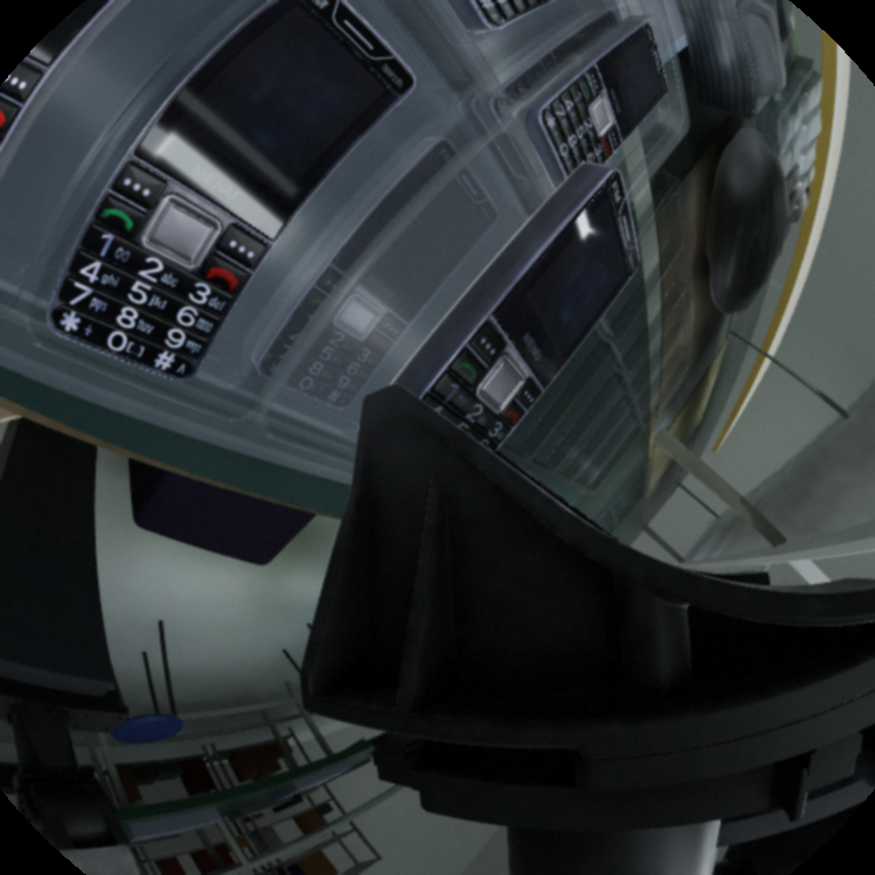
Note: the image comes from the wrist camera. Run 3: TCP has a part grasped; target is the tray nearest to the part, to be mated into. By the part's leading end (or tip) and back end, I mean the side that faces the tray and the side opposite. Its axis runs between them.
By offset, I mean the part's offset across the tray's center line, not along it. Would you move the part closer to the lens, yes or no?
No
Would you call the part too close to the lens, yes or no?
Yes
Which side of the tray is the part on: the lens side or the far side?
the lens side
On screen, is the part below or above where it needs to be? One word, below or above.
above
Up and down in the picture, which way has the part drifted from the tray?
Up
